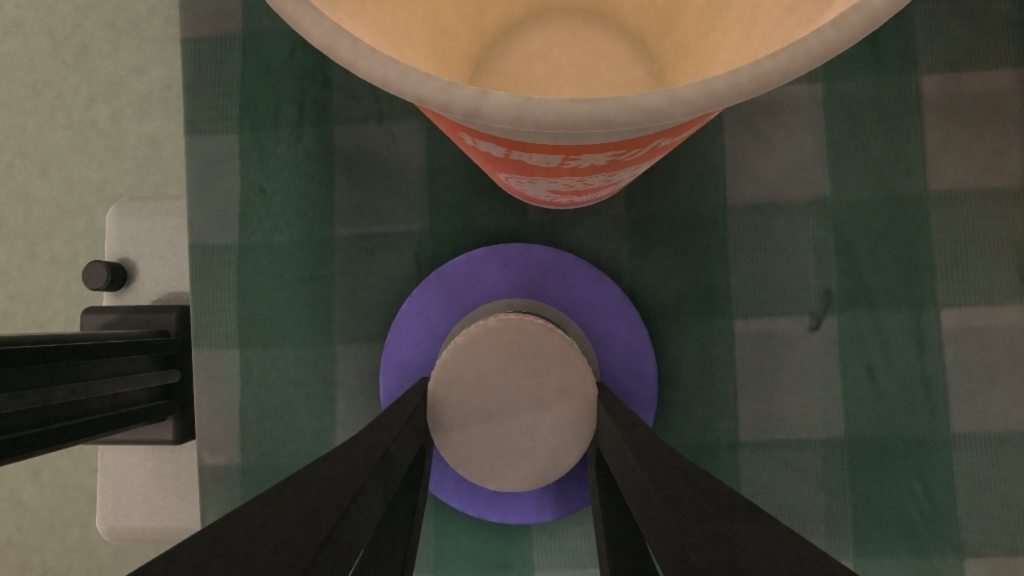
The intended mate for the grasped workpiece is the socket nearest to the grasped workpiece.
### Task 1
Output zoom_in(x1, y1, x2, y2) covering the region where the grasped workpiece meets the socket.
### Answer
zoom_in(390, 270, 630, 510)
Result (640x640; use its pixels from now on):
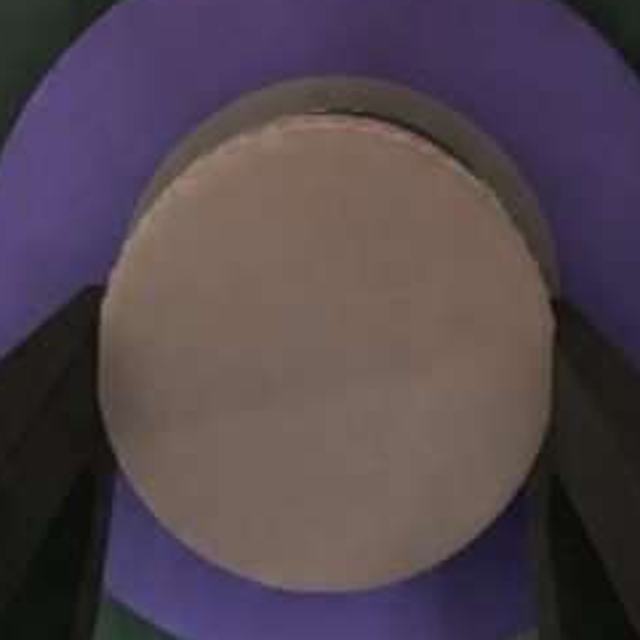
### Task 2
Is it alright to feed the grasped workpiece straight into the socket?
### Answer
No. Swing the grasped workpiece's rear end 3.6° left and 2.1° up in the image, pivoting on its leading end. Then push it straight in.
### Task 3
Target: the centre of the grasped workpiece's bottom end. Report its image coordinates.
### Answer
(326, 322)
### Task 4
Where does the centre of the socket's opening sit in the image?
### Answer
(336, 298)
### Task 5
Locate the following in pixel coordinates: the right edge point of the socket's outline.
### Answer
(526, 299)
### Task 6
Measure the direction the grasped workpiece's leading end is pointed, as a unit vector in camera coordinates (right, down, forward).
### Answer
[0.00, 0.02, 1.00]
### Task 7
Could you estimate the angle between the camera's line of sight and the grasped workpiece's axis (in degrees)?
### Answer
10.6°
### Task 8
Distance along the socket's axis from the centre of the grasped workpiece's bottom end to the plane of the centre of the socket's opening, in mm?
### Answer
Can't tell exactly when looking along the axis: roughly 10 to 24 mm. A side view would settle it.
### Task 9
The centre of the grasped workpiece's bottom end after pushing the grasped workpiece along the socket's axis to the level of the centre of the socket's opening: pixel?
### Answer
(335, 300)
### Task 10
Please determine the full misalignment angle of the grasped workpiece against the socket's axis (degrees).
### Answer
4.2°
